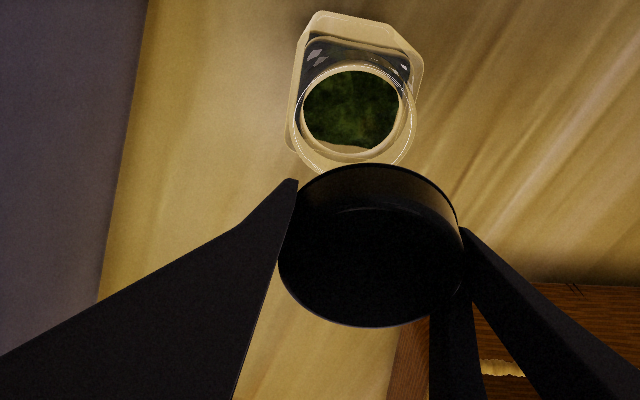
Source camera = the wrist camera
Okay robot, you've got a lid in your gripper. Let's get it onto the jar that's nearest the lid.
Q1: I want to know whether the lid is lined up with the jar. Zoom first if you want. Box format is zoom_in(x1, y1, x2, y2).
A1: zoom_in(150, 0, 500, 350)
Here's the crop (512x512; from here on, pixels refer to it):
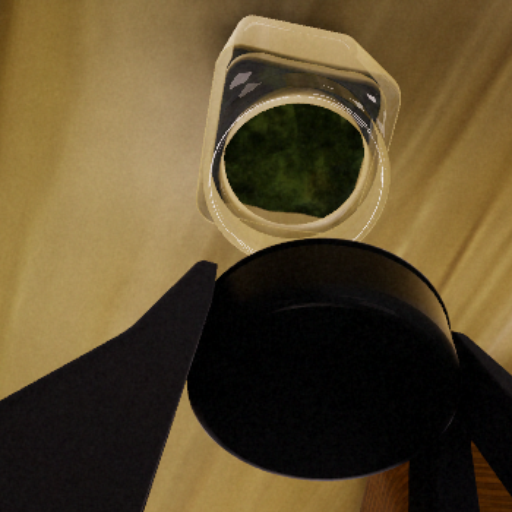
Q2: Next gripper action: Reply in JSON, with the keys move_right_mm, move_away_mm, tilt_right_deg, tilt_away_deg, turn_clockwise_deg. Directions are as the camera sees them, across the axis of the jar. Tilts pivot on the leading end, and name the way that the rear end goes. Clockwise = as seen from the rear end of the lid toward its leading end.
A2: {"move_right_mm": -0.3, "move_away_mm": -18.9, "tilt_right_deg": 4, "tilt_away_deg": -7, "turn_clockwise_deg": 0}
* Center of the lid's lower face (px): (319, 344)
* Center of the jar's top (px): (297, 185)
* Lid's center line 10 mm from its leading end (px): (320, 386)
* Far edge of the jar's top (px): (307, 268)
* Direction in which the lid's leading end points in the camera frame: [0.08, -0.60, 0.80]
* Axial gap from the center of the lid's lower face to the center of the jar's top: 0.029 m
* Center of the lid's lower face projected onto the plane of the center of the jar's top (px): (309, 268)
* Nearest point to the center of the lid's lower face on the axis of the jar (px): (304, 246)
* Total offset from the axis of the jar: 0.019 m
